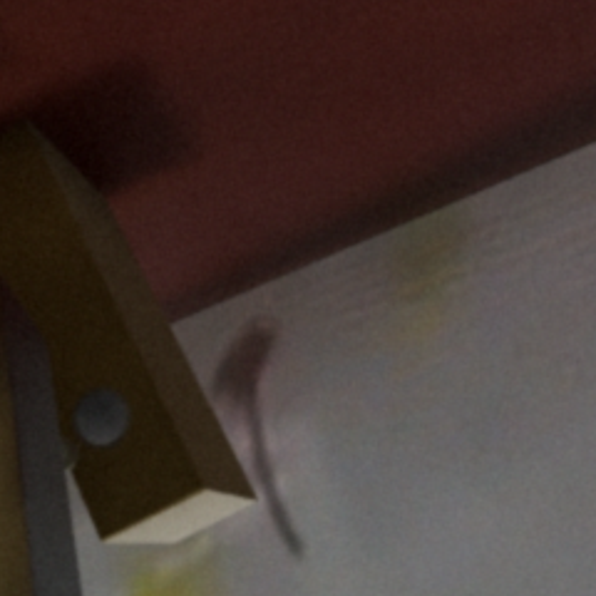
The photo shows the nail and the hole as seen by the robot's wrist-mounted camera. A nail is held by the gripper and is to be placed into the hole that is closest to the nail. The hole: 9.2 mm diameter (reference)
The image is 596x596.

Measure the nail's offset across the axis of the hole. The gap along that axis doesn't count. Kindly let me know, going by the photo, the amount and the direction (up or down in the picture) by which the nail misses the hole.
Down, 8 mm
